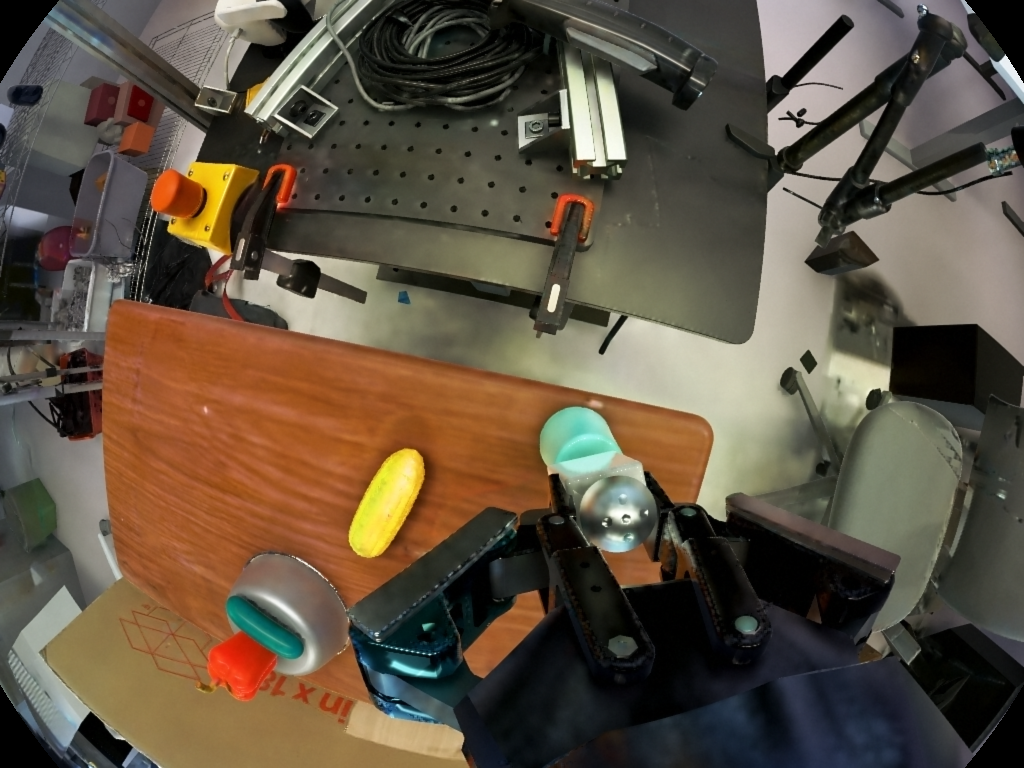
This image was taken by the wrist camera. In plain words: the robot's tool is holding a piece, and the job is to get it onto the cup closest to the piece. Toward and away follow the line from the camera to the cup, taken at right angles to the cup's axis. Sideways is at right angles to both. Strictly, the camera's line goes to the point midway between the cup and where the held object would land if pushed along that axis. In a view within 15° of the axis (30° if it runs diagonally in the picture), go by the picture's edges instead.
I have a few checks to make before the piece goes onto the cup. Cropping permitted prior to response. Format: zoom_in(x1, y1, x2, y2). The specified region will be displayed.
zoom_in(390, 360, 710, 680)
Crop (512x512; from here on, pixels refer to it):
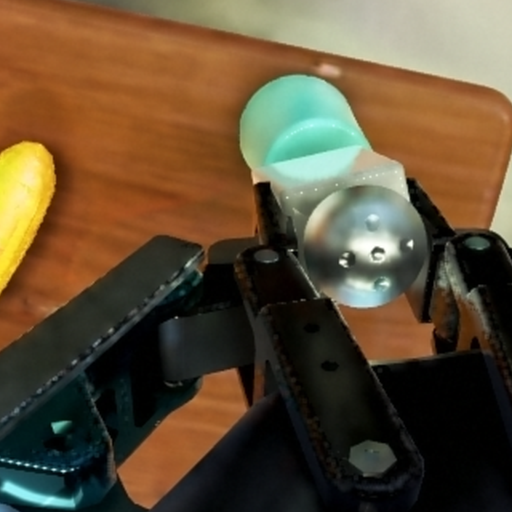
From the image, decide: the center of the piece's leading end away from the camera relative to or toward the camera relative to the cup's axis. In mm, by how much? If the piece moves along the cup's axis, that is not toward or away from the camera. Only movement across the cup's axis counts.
away, 4.5 mm
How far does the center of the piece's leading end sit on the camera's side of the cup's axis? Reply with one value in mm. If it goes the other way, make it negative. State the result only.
-4.5
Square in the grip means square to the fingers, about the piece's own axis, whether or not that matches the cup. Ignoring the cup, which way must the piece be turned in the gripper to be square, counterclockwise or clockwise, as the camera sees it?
It must be turned clockwise in the gripper.
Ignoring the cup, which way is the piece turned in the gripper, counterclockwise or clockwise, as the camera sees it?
It's turned counterclockwise in the gripper.
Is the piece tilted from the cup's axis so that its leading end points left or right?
left
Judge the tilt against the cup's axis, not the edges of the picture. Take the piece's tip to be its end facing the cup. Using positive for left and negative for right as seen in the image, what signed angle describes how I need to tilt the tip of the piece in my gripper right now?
-6°
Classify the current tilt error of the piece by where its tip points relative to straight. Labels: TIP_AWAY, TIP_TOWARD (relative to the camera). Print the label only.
TIP_AWAY
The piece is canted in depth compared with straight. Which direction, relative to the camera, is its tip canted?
Away from the camera
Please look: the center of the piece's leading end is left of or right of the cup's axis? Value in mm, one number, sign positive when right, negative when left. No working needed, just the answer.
-6.1
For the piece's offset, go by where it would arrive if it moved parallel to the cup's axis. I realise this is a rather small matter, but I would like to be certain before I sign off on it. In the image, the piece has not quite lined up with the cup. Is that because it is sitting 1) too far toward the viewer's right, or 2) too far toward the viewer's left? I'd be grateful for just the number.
2
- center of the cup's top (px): [320, 175]
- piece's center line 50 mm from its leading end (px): [348, 234]
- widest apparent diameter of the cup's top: 114 px
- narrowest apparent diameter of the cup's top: 107 px
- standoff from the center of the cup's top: 15.6 mm
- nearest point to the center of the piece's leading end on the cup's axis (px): [328, 189]
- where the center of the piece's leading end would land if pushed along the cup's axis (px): [309, 195]
